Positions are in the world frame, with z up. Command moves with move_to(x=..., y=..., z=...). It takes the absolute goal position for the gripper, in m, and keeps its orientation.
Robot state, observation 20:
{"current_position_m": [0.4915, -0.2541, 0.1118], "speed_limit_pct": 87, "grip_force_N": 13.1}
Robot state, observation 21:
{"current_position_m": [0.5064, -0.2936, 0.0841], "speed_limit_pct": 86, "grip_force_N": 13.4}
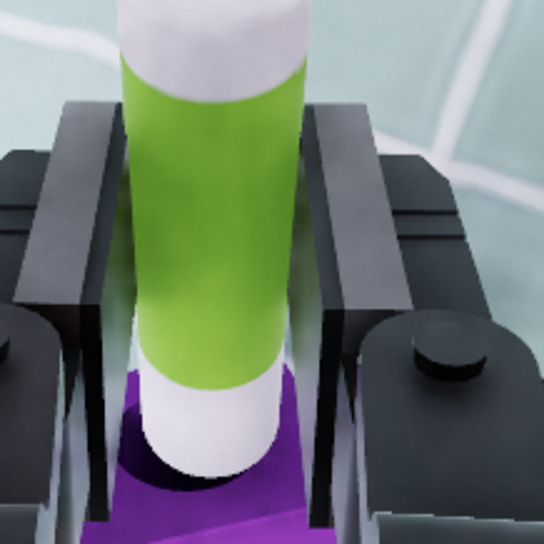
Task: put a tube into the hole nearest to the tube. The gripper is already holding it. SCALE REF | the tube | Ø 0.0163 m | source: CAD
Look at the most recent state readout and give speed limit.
86%
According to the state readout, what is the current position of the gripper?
[0.5064, -0.2936, 0.0841]
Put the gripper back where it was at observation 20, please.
move_to(x=0.4915, y=-0.2541, z=0.1118)
